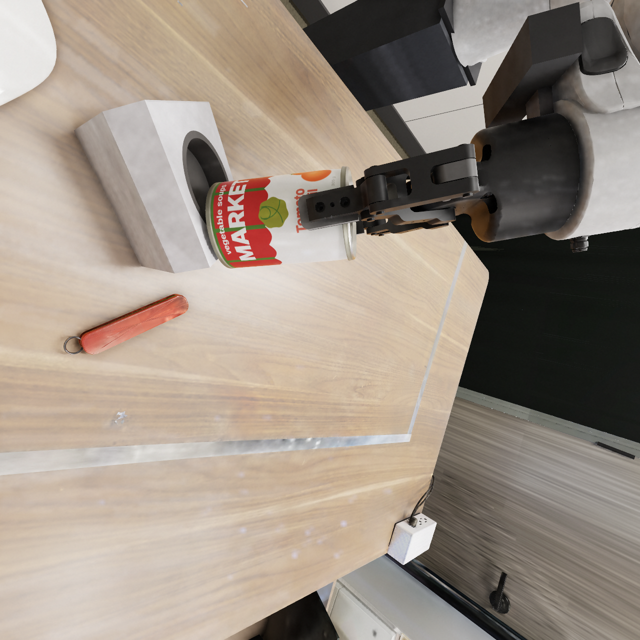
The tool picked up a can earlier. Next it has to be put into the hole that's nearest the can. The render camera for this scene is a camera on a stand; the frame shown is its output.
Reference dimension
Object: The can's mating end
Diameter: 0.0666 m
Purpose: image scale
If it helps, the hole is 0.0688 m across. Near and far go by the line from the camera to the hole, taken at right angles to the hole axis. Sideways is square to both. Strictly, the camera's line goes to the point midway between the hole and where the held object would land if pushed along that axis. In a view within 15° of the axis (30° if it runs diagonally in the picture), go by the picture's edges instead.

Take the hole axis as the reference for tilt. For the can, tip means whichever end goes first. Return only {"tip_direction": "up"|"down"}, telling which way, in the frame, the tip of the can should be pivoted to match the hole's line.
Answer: {"tip_direction": "down"}
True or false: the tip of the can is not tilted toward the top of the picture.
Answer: False
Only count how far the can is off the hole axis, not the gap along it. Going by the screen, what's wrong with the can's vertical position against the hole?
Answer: It's low
